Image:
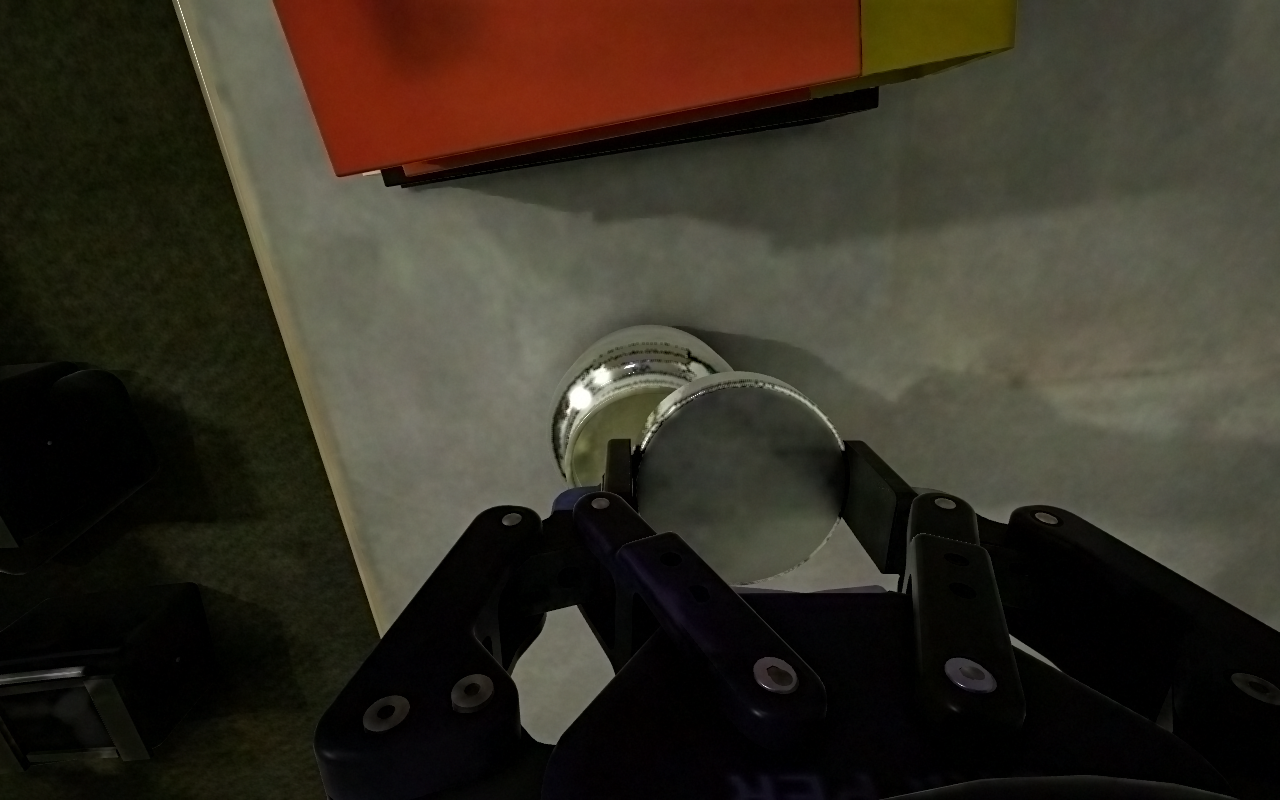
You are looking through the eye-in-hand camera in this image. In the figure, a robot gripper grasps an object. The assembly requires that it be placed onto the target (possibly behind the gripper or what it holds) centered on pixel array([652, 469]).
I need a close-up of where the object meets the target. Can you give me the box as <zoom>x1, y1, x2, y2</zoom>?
<zoom>370, 40, 970, 640</zoom>
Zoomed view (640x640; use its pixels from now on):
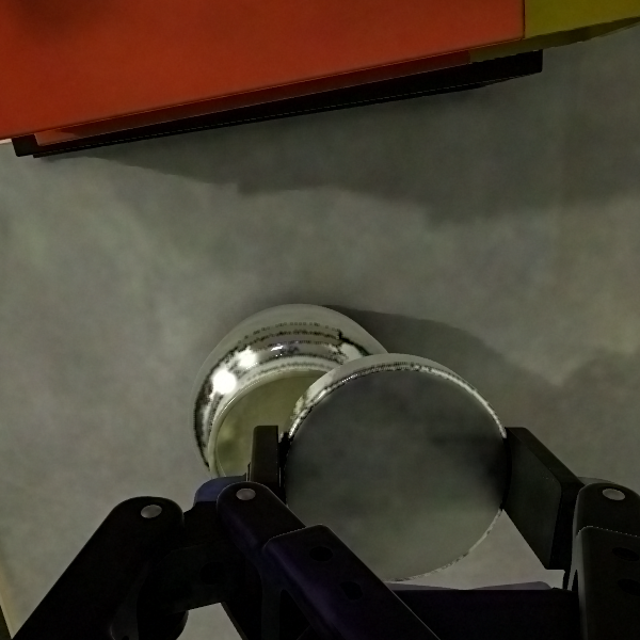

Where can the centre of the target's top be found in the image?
[301, 457]

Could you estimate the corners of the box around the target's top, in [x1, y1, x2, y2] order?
[207, 369, 395, 535]

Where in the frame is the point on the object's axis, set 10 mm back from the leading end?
[393, 474]

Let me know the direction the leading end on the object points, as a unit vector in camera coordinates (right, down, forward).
[-0.02, -0.24, 0.97]

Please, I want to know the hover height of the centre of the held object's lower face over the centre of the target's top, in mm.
19.6

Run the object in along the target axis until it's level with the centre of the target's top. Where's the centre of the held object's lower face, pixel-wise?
[376, 430]

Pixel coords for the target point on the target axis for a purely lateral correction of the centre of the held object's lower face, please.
[303, 491]

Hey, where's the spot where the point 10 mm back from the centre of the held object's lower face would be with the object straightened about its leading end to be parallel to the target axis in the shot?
[392, 479]

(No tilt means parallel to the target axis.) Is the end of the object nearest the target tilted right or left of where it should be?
left

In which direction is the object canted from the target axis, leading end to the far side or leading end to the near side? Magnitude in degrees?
8.2 degrees to the far side

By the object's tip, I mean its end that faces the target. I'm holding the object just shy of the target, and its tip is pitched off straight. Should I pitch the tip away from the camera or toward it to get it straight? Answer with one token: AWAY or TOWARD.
TOWARD

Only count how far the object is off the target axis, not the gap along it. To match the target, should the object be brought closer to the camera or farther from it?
Farther

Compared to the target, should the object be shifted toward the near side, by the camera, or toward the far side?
Toward the far side, 5.1 mm.

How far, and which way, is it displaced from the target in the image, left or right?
25.4 mm right

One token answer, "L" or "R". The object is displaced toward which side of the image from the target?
R
